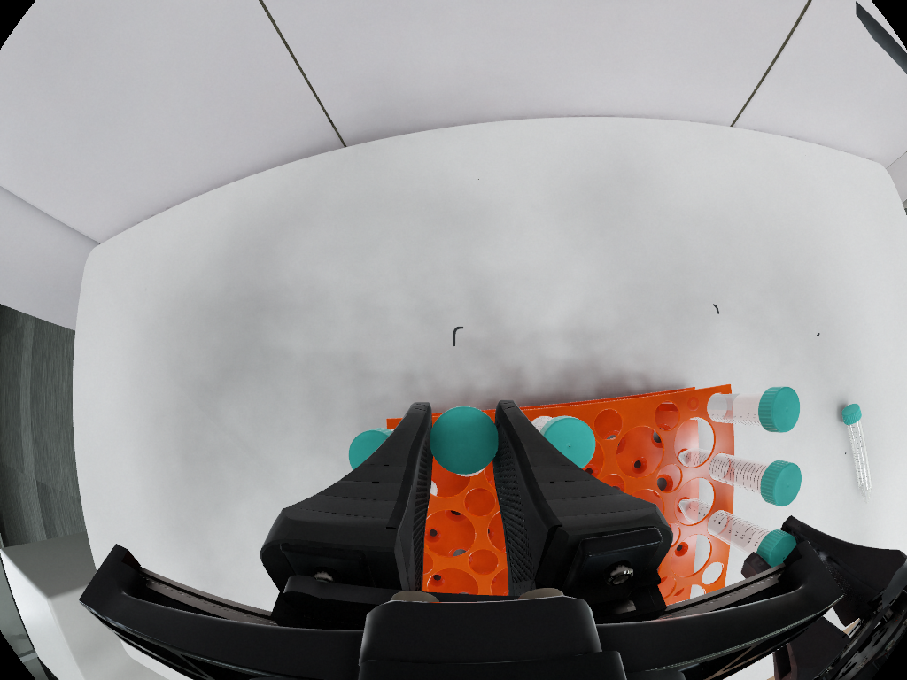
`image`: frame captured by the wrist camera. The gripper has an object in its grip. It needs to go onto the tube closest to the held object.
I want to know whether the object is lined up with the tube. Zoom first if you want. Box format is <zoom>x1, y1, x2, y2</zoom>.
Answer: <zoom>380, 350, 540, 510</zoom>
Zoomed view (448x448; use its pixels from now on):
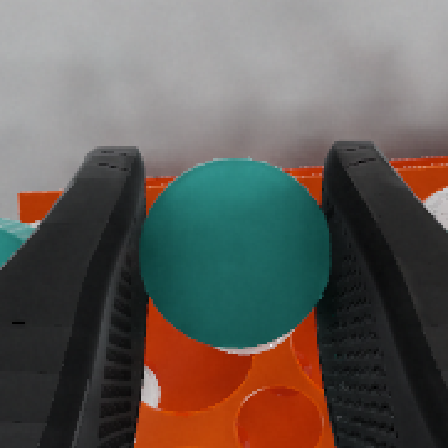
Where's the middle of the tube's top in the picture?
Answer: (242, 293)
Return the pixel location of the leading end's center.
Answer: (233, 248)
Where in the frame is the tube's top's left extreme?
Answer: (179, 292)
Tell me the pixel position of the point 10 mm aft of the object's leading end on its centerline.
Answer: (235, 254)
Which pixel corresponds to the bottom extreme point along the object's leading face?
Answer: (233, 338)
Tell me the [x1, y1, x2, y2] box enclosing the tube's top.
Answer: [180, 231, 306, 354]
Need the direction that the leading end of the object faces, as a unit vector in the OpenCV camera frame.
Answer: [0.00, 0.20, 0.98]
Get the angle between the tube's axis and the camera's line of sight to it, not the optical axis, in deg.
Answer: 10°
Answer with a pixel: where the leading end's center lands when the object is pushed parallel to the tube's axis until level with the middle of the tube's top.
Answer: (243, 236)
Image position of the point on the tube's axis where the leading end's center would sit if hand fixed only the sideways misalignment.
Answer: (233, 313)
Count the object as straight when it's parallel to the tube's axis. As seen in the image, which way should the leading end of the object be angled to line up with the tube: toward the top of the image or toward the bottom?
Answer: top
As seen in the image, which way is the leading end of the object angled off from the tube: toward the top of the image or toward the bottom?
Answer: bottom
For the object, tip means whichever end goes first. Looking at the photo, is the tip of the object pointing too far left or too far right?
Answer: It's pointing too far left.
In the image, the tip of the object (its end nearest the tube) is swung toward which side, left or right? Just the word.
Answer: left
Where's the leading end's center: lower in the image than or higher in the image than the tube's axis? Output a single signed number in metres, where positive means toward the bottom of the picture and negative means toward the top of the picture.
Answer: -0.0078
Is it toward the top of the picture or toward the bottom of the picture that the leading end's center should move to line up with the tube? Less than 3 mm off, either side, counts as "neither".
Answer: Down
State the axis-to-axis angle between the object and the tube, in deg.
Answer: 7°
